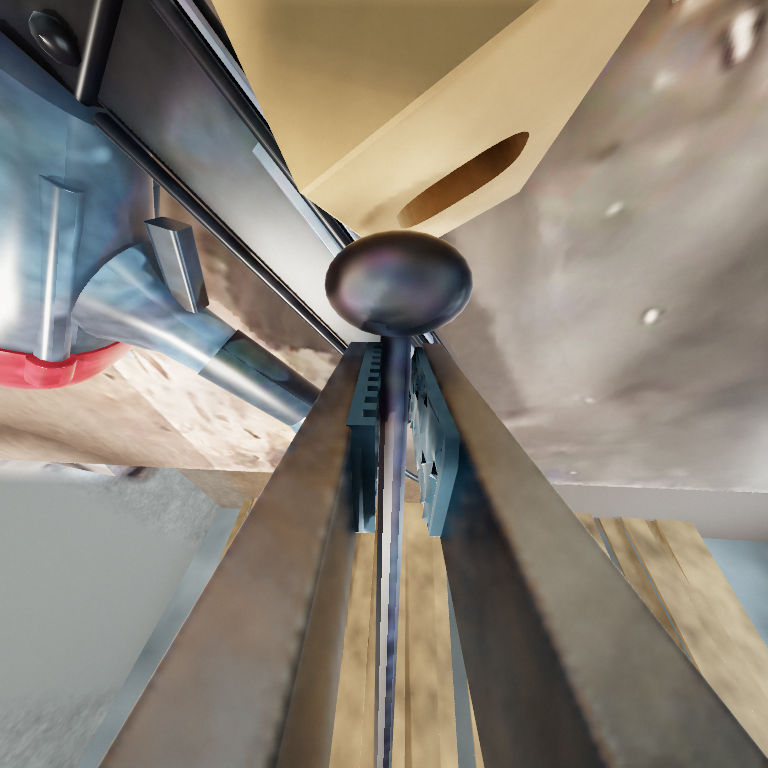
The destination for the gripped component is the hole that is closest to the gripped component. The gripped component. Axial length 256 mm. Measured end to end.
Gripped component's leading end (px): x=398, y=236
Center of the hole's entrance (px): x=455, y=189
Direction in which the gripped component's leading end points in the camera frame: [0.02, -0.97, -0.24]
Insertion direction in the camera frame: [-0.41, -0.89, -0.21]
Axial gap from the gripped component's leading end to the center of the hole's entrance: 10 mm
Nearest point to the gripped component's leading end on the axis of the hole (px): x=465, y=221
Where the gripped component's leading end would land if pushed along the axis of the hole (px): x=382, y=197
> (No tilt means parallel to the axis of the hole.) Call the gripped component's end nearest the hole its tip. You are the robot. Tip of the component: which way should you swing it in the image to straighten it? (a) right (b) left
b
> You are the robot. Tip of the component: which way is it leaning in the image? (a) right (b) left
a
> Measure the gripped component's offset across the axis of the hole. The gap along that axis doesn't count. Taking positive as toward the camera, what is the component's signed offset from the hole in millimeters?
+24 mm
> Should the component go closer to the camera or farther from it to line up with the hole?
Farther
